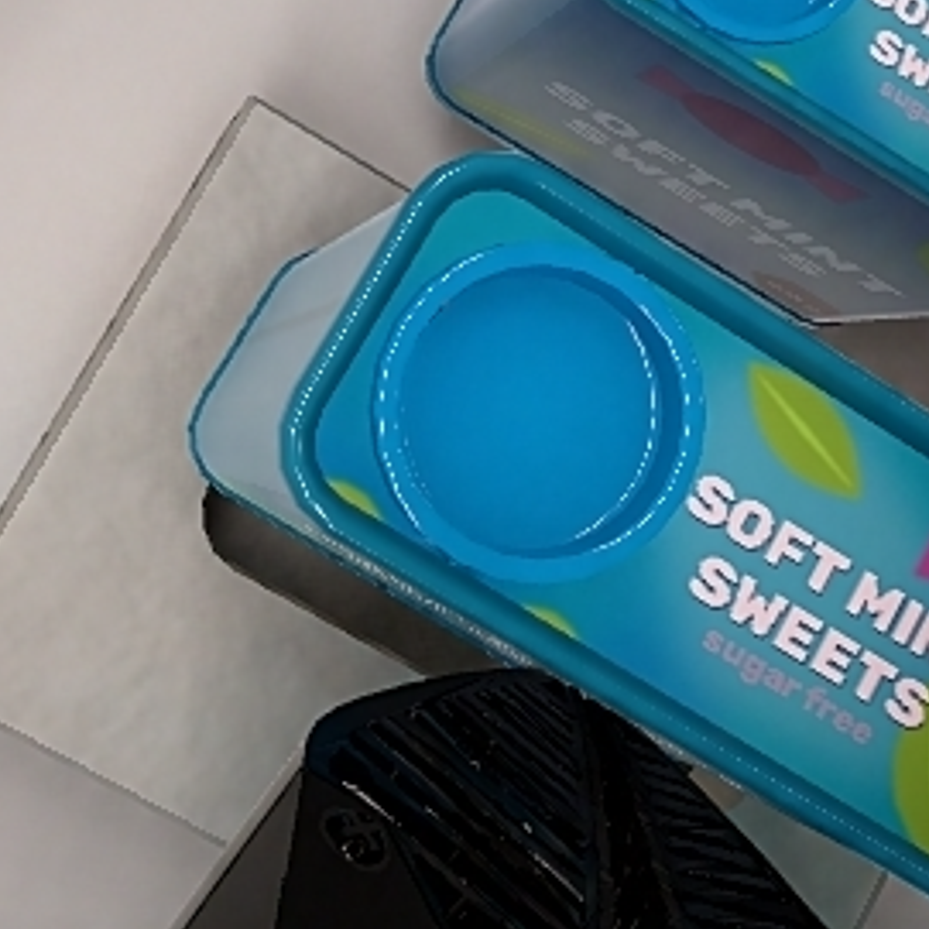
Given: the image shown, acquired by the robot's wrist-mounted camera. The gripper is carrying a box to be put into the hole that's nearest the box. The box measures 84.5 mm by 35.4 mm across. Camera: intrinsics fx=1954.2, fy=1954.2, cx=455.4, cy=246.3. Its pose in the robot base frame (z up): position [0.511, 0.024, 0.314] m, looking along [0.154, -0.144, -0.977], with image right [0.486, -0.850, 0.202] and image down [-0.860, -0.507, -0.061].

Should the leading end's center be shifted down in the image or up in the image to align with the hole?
down
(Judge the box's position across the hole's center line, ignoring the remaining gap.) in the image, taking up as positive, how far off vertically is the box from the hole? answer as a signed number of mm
+9.4 mm
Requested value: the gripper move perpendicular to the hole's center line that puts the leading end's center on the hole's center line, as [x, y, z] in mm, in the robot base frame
[-5.1, -9.9, 0.0]
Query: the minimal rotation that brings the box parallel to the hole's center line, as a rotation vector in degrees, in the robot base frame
[0, -1, 0]
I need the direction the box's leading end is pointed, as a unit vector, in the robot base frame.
[-0.02, -0.01, -1.00]
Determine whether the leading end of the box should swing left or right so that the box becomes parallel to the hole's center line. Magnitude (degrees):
0 deg
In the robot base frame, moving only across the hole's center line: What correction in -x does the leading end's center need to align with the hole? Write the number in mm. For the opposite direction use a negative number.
5.1
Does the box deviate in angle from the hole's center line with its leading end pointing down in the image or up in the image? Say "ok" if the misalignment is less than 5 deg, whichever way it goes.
ok
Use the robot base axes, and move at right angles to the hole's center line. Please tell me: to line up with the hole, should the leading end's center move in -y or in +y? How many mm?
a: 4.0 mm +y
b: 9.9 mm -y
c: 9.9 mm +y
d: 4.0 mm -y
b
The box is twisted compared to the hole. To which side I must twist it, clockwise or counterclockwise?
Counterclockwise
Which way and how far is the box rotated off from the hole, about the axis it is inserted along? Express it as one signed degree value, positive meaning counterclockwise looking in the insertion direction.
-2°
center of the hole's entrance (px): [526, 566]
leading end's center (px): [504, 505]
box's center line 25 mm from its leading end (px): [552, 514]
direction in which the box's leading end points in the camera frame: [-0.21, 0.09, 0.97]
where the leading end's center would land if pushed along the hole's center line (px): [483, 499]
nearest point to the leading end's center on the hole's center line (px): [548, 575]
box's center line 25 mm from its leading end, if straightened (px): [551, 519]
